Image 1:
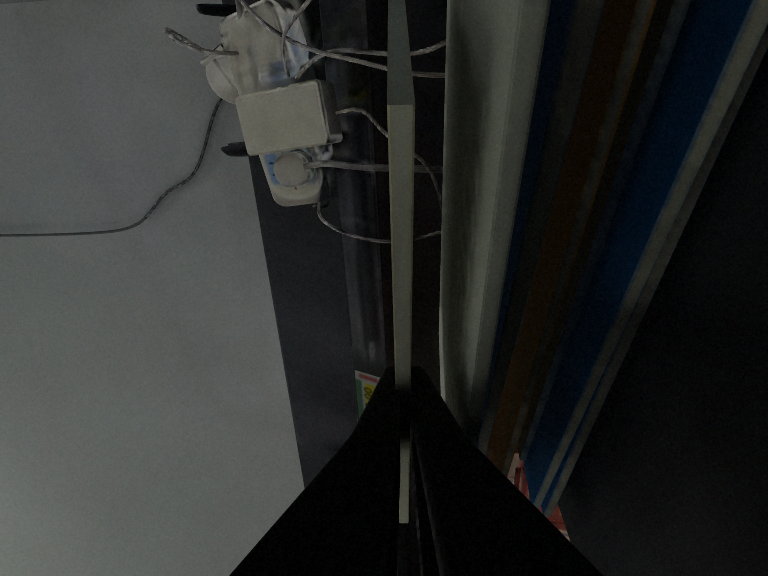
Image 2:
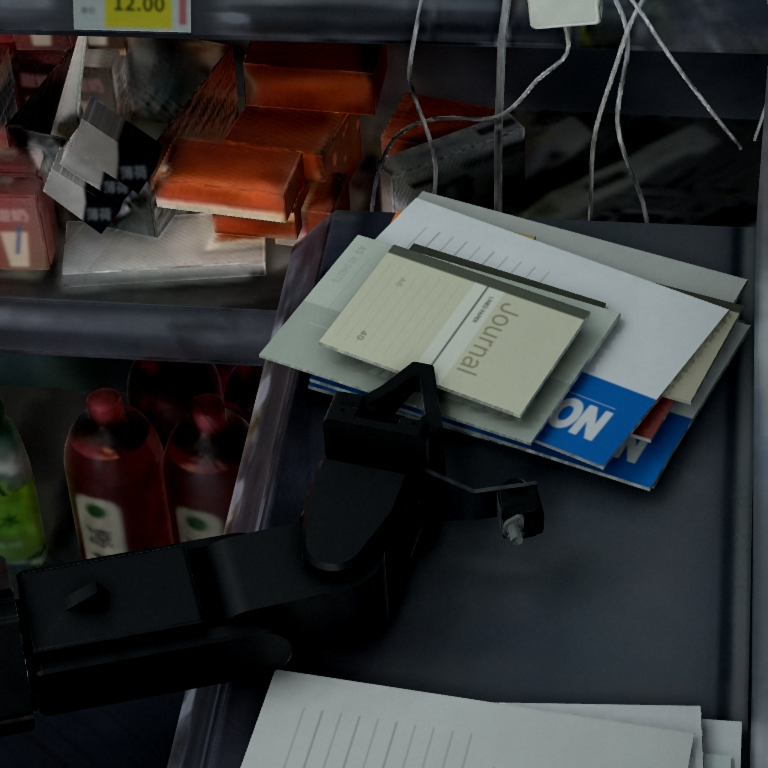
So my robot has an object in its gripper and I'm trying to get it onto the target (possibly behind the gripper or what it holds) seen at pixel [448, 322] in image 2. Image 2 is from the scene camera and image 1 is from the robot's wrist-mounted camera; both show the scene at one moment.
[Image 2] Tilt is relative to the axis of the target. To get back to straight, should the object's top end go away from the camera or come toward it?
Away

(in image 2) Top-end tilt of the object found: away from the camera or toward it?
The top end is tilted 4.3° toward the camera.

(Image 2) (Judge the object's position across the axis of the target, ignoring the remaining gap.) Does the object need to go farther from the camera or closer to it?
Farther from the camera, by 23.7 mm.

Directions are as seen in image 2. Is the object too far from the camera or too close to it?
Too close to the camera, by 23.7 mm.

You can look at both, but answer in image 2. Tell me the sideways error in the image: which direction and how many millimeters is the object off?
Right, 4.6 mm

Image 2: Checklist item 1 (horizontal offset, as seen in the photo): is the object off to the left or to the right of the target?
Right
